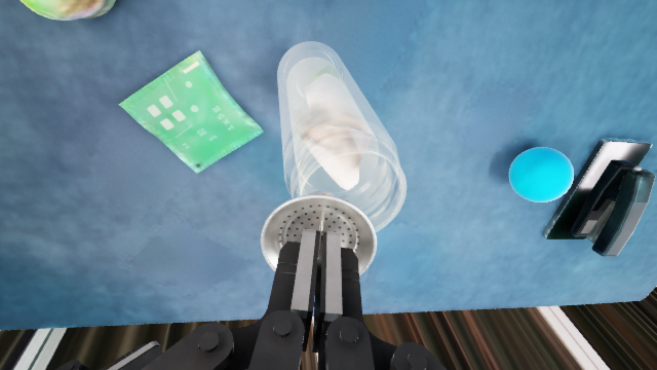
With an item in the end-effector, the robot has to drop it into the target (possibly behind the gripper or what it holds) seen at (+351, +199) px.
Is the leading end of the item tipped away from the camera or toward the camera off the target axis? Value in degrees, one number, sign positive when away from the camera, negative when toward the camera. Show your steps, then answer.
If it were straight, the item would be seen about 39° from end-on
It's seen about 32° from end-on
Its rear end leans 39 - 32 = 7° toward the camera, so its leading end points away from the camera
Answer: 7
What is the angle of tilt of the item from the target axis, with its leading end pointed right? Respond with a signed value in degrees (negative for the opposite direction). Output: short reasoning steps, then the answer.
Leading end at x=321, y=209
10 mm back along its center line: x=320, y=221
If it were straight, that would be at x=323, y=223
The difference has a component of 2.9 px left
At about 2.26 px/mm, that's 2.9 / 2.26 = 1.3 mm
Its rear end leans asin(1.3 / 10) = 7° that way, so its leading end points right
Answer: 7
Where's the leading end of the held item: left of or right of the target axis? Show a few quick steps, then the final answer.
Leading end at x=321, y=209, target at x=351, y=199
Gap along the axis ≈ 4.9 mm
Pushed straight in, it lands at x=319, y=203
Its miss has a component of 31.8 px left
Scale that way ≈ 2.08 px/mm
Offset = 31.8 / 2.08 = 15.3 mm
Answer: left
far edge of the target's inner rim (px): x=359, y=235
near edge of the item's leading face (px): x=315, y=190
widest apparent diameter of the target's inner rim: 102 px
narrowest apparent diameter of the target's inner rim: 80 px
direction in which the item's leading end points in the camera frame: [0.02, -0.47, 0.88]
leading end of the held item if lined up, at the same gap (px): x=353, y=205
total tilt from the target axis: 11 deg
